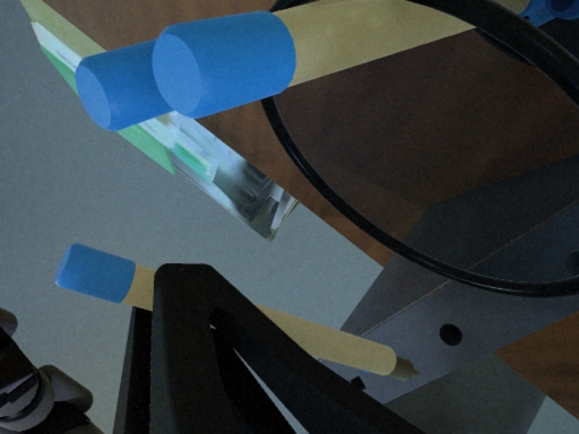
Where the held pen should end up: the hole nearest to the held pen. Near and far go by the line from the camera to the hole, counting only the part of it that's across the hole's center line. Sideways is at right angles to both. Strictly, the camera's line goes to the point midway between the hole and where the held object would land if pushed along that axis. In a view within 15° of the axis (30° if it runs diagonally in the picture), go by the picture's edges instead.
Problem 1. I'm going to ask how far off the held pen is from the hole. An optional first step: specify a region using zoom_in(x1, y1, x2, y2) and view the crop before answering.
zoom_in(380, 264, 550, 434)
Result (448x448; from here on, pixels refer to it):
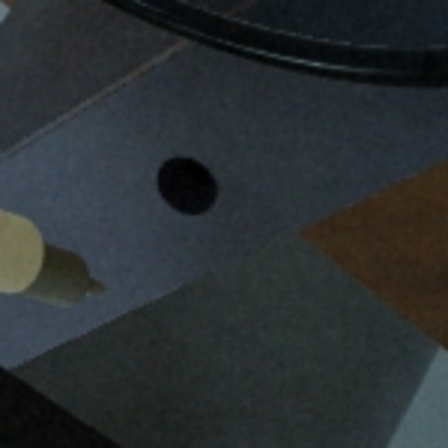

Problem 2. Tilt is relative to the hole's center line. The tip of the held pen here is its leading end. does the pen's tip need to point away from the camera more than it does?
no

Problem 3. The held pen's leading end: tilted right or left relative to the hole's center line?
Right

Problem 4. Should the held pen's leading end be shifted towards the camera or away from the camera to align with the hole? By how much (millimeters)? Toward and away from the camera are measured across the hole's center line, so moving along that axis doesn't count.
3 mm towards

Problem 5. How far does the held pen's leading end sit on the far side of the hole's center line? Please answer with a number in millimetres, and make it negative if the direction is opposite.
3
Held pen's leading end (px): (104, 290)
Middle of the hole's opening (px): (186, 186)
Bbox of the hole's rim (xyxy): [156, 156, 217, 215]
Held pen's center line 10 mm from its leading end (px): (51, 274)
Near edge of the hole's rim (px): (205, 166)
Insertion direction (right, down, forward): [0.62, -0.16, 0.77]
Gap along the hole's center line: 28 mm
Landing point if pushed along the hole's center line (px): (181, 209)
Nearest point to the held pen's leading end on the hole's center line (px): (109, 264)
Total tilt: 35°
